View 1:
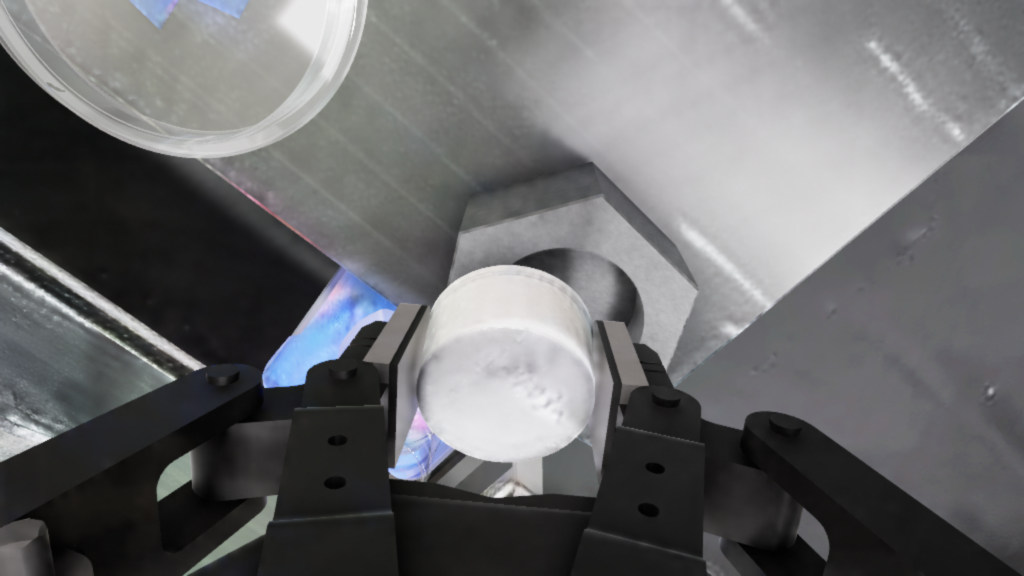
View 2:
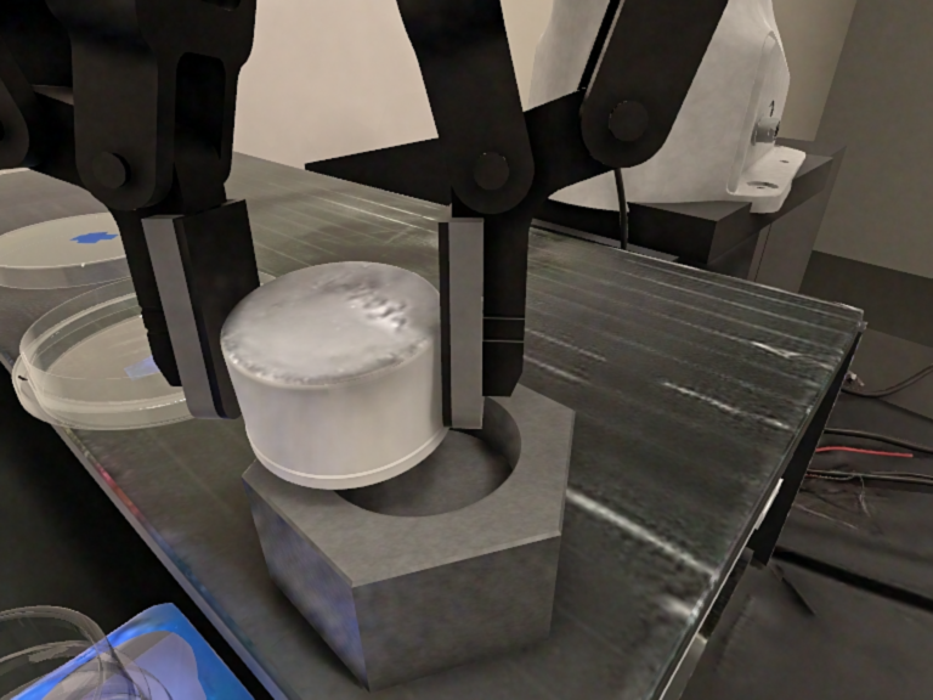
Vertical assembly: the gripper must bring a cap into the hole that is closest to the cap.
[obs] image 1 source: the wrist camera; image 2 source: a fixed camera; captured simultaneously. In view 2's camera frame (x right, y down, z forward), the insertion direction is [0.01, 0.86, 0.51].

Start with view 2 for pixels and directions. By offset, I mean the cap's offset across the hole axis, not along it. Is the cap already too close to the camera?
No

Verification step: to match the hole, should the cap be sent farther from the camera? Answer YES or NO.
NO
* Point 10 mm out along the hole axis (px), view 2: [418, 400]
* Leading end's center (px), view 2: [354, 408]
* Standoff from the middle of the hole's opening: 8 mm

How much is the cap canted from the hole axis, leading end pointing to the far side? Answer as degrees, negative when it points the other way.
7

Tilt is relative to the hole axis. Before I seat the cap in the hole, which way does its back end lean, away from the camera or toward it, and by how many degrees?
Toward the camera, by 7 degrees.
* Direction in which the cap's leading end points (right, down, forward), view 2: [0.01, 0.79, 0.61]
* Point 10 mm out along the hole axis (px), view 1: [563, 343]

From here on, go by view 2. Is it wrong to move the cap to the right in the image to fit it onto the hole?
No

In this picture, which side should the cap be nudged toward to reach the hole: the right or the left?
It should be nudged toward the right.
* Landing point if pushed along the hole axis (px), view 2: [358, 438]
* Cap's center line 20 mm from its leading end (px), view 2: [339, 327]
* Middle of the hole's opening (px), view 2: [420, 439]
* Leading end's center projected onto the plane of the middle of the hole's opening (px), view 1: [511, 321]
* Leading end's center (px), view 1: [509, 336]

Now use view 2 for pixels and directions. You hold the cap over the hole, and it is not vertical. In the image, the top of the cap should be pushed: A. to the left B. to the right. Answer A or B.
B

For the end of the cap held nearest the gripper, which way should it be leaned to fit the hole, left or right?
right
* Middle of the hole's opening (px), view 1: [561, 323]
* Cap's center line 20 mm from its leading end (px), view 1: [506, 390]
